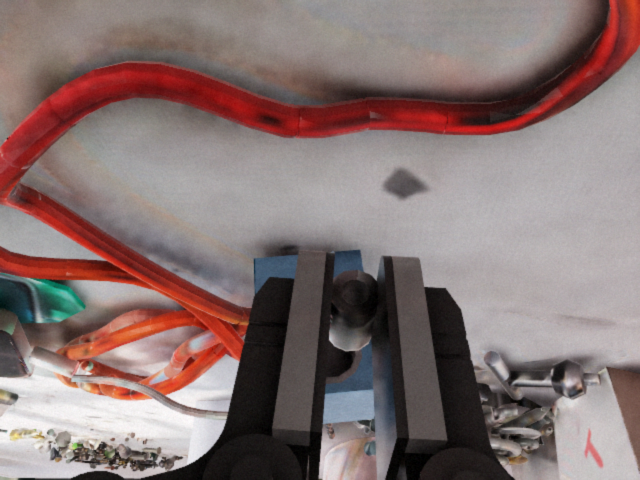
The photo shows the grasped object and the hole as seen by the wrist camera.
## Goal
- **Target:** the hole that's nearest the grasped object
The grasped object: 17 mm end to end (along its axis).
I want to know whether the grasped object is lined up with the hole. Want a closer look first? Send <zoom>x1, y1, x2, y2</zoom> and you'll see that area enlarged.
<zoom>240, 240, 470, 470</zoom>
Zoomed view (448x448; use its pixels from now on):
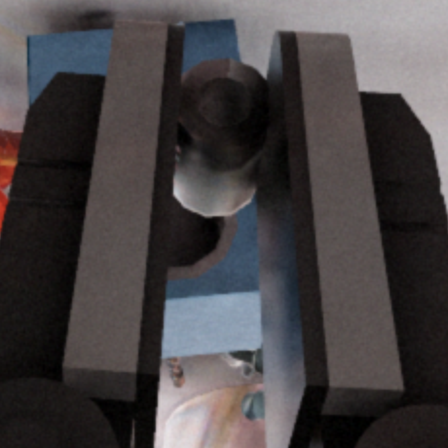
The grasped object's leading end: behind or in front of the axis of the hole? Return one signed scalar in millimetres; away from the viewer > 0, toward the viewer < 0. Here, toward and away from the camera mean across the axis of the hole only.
-4.9
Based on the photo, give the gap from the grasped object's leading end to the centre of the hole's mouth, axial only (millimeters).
25.5 mm
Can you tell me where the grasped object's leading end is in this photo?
(212, 179)
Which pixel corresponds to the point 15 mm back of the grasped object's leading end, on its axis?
(222, 112)
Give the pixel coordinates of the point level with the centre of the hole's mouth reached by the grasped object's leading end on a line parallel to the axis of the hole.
(204, 254)
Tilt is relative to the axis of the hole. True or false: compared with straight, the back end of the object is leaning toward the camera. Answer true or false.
false
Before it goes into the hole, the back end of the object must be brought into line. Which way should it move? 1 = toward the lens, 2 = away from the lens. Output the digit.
1
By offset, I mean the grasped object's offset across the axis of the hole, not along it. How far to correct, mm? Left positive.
4.5 mm
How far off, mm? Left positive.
-4.5 mm
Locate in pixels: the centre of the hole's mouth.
(173, 217)
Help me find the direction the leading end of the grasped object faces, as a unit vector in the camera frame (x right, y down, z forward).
[-0.02, 0.60, 0.80]
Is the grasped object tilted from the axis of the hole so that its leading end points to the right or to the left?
left
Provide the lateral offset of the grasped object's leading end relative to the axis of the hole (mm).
6.7 mm
